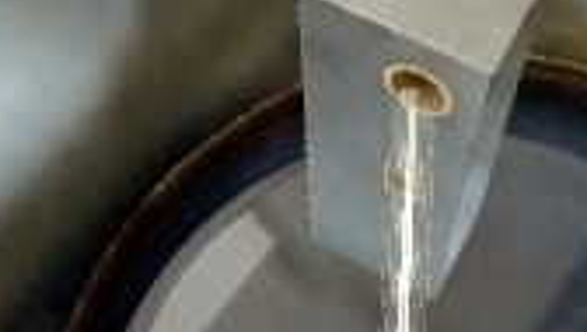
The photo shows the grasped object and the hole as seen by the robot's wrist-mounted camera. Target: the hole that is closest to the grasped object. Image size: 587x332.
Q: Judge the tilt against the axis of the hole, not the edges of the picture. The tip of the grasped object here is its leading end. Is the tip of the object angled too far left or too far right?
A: Too far left
